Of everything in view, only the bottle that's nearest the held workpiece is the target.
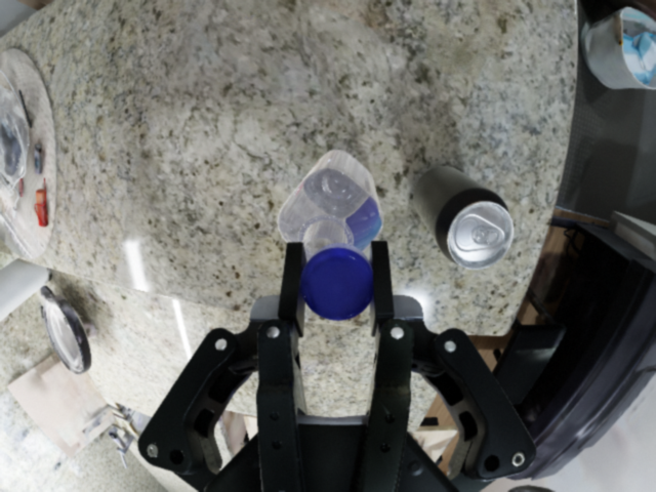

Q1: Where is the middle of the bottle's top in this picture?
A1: (321, 256)
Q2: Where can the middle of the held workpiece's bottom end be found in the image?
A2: (339, 276)
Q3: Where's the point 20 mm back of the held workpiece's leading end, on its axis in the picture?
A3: (337, 285)
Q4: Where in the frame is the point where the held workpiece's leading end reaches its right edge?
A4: (371, 281)
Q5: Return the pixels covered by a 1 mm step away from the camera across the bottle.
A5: 1.7
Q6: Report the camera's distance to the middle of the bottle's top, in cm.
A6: 15.7 cm
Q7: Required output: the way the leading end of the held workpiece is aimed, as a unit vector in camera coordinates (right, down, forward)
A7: [0.07, -0.09, 0.99]
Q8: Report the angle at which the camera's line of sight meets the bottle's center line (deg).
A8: 27°
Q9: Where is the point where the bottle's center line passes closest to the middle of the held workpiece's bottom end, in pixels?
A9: (317, 274)
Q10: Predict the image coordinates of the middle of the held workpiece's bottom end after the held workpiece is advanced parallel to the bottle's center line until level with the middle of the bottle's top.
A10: (340, 258)
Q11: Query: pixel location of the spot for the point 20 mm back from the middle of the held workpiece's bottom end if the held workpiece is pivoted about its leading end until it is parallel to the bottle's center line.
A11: (336, 300)
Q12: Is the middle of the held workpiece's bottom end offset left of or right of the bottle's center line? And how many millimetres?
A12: right, 10 mm
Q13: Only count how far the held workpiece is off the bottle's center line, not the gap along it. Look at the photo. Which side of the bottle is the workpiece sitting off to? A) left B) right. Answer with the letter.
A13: B
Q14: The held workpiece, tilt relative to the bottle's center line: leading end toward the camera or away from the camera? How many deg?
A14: away, 19°
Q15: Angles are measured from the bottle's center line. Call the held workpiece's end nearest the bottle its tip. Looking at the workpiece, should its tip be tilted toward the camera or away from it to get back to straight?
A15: toward
